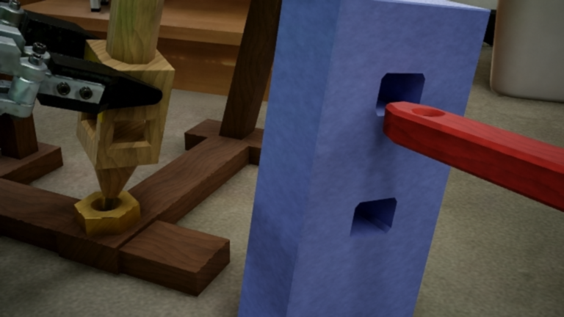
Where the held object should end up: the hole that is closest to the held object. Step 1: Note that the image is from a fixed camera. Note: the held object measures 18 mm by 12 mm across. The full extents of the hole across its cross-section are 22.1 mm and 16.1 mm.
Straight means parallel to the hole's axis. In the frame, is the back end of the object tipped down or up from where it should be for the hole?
up

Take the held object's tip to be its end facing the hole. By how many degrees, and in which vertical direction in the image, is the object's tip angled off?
3° down

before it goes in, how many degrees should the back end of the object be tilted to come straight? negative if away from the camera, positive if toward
-2°

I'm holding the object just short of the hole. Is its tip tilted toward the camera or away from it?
Away from the camera.

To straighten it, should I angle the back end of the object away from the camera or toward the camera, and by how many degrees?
Away from the camera, 2 degrees

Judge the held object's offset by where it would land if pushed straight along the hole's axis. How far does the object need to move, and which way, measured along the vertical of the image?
8.8 mm toward the top

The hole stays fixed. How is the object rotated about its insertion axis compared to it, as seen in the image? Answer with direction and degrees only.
counterclockwise 3 degrees

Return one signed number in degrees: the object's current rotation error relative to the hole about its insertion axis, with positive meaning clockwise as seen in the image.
-3

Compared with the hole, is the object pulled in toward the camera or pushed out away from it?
Pulled in

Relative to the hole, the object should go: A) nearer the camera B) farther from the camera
B

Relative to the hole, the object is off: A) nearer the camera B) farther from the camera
A
